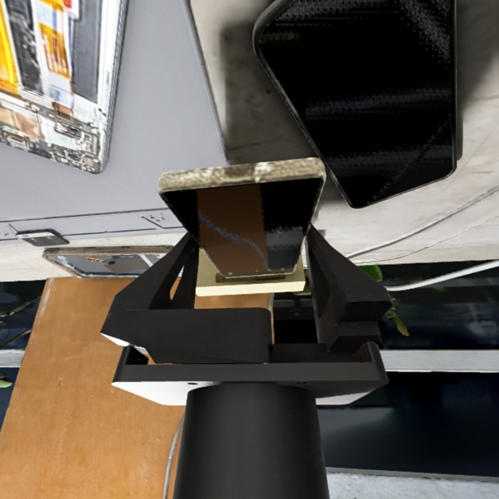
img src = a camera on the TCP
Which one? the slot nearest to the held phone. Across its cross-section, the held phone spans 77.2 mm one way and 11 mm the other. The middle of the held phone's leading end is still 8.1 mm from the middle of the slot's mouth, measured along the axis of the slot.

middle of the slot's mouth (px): x=250, y=275
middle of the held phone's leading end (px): x=258, y=271
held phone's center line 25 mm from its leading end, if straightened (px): x=256, y=261
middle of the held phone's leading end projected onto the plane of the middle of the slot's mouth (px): x=258, y=274
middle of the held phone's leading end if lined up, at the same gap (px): x=249, y=273
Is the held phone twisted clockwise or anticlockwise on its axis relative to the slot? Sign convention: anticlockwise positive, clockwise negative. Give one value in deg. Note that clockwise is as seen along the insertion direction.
0.7
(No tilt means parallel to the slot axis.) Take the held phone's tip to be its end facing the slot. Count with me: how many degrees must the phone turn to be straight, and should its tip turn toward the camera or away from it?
8.1 degrees, toward the camera.
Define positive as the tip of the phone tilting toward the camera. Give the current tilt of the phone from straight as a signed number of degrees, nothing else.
-8.1
